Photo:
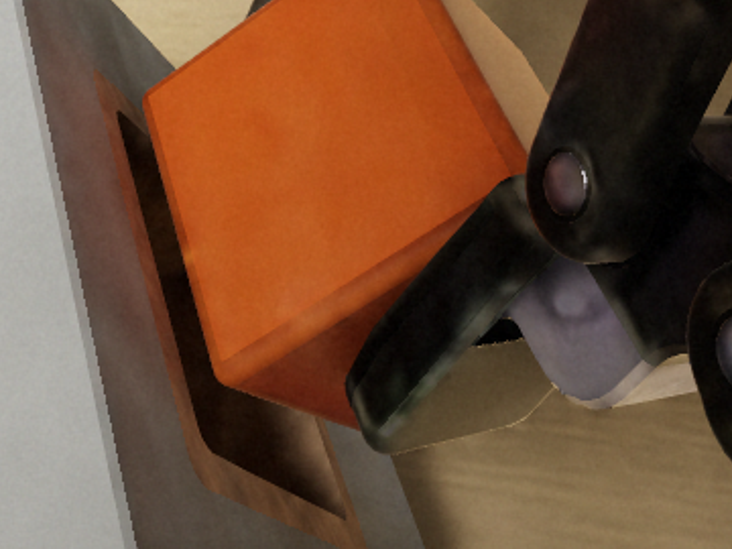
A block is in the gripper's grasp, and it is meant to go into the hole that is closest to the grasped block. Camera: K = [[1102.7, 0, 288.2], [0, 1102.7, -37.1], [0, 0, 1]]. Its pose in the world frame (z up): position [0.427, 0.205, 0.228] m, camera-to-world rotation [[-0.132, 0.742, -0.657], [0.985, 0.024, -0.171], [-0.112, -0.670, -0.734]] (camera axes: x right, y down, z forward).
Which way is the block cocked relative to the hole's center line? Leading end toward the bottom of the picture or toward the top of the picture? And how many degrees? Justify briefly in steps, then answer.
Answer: Leading end at (263, 273)
30 mm back along its center line: (463, 145)
If it were straight, that would be at (478, 163)
The difference has a component of 21.3 px toward the top of the picture
At about 8.54 px/mm, that's 21.3 / 8.54 = 2.5 mm
Its tail end leans asin(2.5 / 30) = 5° that way, so its leading end points toward the bottom of the picture
=> 5 degrees down
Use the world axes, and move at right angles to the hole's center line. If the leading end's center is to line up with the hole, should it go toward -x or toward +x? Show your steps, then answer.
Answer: Move toward the bottom of the picture ≈ 3.1 mm, along [0.74, 0.50, -0.45]
Move away from the viewer ≈ -0.9 mm, along [-0.53, 0.02, -0.85]
x: 3.1 × 0.74 + -0.9 × -0.53 = 2.8 mm
=> +x
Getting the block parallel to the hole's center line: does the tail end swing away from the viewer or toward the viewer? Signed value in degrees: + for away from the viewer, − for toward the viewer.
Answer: 10
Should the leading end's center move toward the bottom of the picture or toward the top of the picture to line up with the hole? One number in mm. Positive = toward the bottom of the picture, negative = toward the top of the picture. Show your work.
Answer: Leading end at (263, 273), hole at (233, 317)
Gap along the axis ≈ 5.6 mm
Pushed straight in, it lands at (224, 293)
Its miss has a component of 25.9 px toward the top of the picture
Scale that way ≈ 8.32 px/mm
Offset = 25.9 / 8.32 = 3.1 mm
=> 3.1
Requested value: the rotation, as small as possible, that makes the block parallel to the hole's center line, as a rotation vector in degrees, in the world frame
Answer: [-10, -5, 0]
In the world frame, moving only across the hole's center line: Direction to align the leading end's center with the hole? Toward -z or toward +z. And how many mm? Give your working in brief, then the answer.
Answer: Move toward the bottom of the picture ≈ 3.1 mm, along [0.74, 0.50, -0.45]
Move away from the viewer ≈ -0.9 mm, along [-0.53, 0.02, -0.85]
z: 3.1 × -0.45 + -0.9 × -0.85 = -0.6 mm
=> 0.6 mm -z
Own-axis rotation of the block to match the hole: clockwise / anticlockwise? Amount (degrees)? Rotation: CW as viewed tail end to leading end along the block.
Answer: 1 degree anticlockwise
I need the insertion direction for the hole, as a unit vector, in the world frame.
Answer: [0.41, -0.87, -0.28]
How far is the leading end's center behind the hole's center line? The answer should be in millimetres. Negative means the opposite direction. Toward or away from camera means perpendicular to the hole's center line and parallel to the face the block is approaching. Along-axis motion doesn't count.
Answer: 0.9
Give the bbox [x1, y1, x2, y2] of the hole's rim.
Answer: [113, 104, 350, 524]
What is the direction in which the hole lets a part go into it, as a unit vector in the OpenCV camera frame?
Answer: [-0.88, 0.47, 0.08]
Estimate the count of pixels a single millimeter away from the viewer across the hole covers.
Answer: 2.2
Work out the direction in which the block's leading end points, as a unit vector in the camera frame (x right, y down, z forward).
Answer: [-0.79, 0.57, 0.23]
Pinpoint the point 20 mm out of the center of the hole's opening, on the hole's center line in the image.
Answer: (377, 244)
